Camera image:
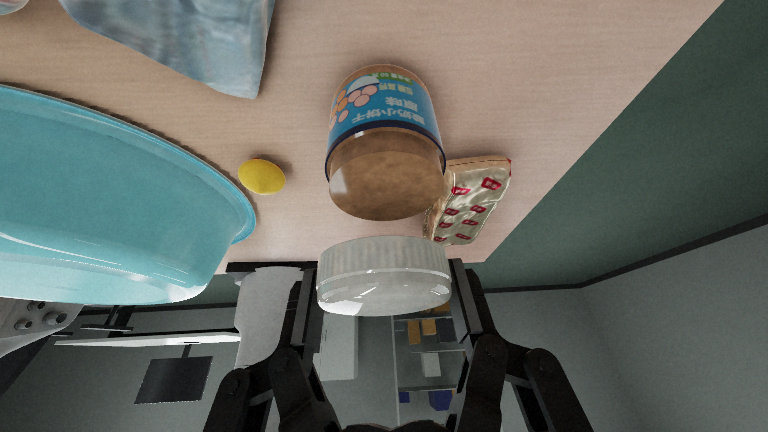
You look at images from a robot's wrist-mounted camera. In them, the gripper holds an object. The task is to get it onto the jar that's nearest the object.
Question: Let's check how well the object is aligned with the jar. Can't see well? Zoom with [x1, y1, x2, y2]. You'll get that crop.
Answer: [240, 80, 530, 370]
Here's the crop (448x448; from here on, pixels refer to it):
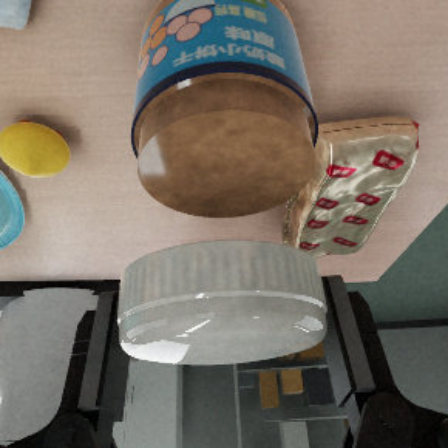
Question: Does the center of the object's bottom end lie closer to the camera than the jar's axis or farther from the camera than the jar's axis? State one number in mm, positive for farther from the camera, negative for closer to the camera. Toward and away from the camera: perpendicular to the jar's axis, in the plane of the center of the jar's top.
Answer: +21.8
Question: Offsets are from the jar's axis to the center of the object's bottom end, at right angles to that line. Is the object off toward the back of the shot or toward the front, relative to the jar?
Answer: Toward the back
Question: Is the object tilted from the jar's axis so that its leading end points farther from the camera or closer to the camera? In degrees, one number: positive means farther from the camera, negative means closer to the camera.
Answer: -1
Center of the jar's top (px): (226, 175)
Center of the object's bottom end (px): (220, 279)
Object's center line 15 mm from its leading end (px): (223, 321)
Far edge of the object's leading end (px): (223, 305)
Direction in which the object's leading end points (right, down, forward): [-0.06, -0.87, 0.49]
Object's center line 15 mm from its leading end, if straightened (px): (222, 321)
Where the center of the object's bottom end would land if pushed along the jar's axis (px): (217, 207)
